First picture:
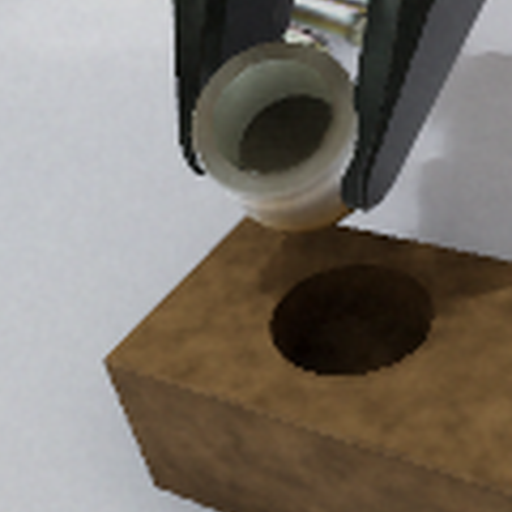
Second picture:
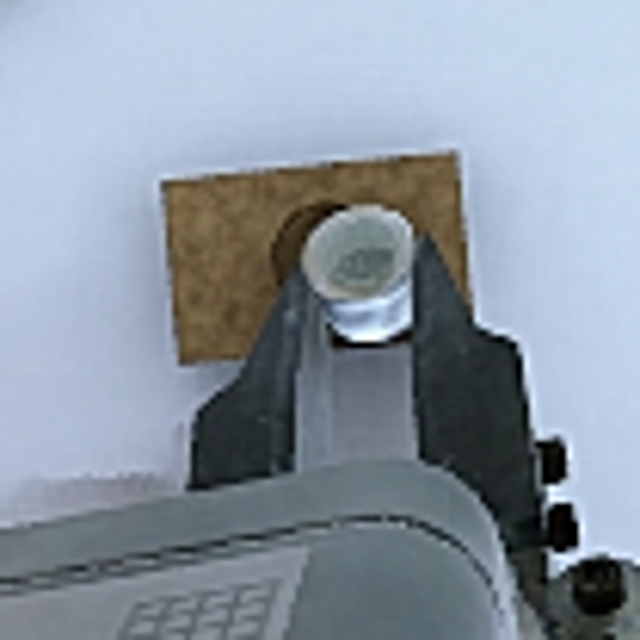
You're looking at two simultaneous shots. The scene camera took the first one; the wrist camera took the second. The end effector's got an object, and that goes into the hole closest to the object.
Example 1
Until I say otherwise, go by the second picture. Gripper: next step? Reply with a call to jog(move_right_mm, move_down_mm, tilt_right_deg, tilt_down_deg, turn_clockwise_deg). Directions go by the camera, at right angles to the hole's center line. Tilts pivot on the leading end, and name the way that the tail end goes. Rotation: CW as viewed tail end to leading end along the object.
jog(-7.4, -6.4, 11, 32, 0)
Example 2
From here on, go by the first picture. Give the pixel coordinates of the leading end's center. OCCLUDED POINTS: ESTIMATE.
(309, 169)
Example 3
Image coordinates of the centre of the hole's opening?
(351, 316)
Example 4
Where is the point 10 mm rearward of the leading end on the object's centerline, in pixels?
(277, 124)
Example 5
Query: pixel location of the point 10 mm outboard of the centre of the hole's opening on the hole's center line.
(338, 233)
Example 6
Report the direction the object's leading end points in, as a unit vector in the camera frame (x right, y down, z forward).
[0.20, 0.30, 0.93]
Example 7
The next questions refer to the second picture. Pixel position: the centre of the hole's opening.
(327, 257)
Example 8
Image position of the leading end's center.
(376, 301)
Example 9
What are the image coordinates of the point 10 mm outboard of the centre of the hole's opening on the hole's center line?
(322, 254)
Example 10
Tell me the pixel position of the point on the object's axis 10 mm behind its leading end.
(361, 258)
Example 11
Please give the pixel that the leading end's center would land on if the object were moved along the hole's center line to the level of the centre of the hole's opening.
(379, 302)
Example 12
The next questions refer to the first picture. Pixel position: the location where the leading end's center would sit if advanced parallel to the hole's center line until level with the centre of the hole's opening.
(325, 258)
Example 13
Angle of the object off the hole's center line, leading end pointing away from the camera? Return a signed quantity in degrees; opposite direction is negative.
32
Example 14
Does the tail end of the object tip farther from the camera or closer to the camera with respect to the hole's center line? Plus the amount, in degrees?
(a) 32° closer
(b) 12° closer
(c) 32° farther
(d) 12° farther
a
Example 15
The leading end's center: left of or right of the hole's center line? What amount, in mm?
2 mm left
